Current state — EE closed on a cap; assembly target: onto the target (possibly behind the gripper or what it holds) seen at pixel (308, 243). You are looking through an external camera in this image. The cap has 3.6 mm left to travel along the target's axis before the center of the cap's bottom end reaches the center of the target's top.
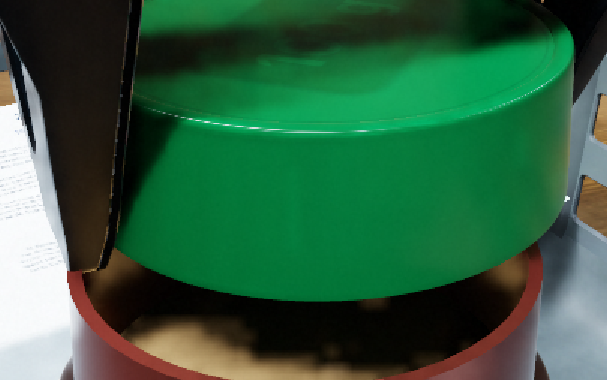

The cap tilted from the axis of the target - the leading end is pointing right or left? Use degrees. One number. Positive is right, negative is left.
1
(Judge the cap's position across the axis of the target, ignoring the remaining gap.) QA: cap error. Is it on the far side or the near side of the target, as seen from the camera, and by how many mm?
Far side, 16.1 mm
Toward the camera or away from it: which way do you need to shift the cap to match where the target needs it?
Toward
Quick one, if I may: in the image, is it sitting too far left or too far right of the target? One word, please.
right
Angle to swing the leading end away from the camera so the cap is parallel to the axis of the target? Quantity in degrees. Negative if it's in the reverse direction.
-1
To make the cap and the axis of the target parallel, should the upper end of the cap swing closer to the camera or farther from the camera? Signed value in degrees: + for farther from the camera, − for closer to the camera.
1
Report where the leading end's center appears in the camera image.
[327, 163]
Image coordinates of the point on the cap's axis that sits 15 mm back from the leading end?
[326, 64]
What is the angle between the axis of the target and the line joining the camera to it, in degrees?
60
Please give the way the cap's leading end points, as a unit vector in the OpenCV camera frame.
[-0.01, 0.95, 0.32]
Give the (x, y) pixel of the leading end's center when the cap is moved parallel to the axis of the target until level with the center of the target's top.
[326, 186]
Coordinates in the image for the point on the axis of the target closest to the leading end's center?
[309, 218]
